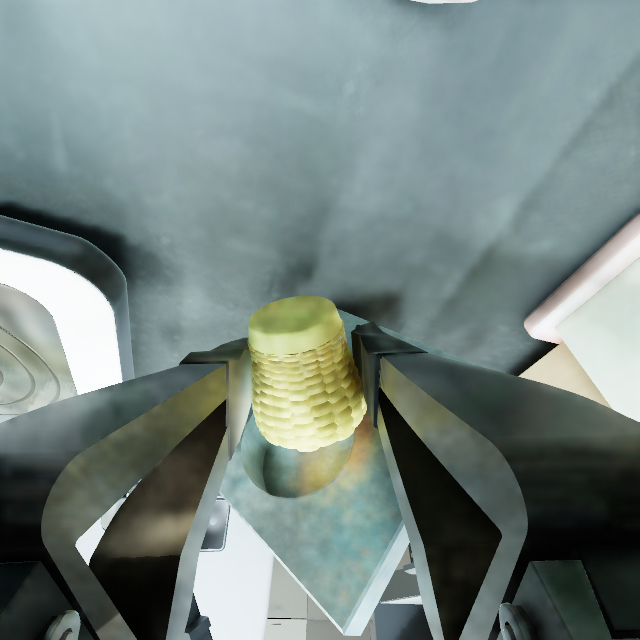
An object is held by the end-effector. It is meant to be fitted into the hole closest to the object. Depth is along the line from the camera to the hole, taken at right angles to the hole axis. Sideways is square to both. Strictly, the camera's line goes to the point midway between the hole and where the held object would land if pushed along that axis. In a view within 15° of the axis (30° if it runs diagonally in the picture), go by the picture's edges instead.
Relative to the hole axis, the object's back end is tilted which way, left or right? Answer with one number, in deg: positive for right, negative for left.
12

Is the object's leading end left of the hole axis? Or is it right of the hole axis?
right

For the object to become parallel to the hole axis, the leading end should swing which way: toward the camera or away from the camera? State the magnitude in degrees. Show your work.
Leading end at x=311, y=408
30 mm back along its center line: x=296, y=333
If it were straight, that would be at x=286, y=355
The difference has a component of 18.3 px away from the camera
At about 2.44 px/mm, that's 18.3 / 2.44 = 7.5 mm
Its back end leans asin(7.5 / 30) = 14° that way, so its leading end points toward the camera
Final answer: 14° away

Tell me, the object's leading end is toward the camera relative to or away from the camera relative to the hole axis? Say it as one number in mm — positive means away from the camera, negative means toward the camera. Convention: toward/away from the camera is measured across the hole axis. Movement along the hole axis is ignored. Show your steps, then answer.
Leading end at x=311, y=408, hole at x=296, y=434
Gap along the axis ≈ 6.1 mm
Pushed straight in, it lands at x=315, y=417
Its miss has a component of 4.4 px away from the camera
Scale that way ≈ 2.5 px/mm
Offset = 4.4 / 2.5 = 1.8 mm
Final answer: 1.8
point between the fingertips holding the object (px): x=306, y=343
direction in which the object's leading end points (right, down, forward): [0.15, 0.89, 0.44]
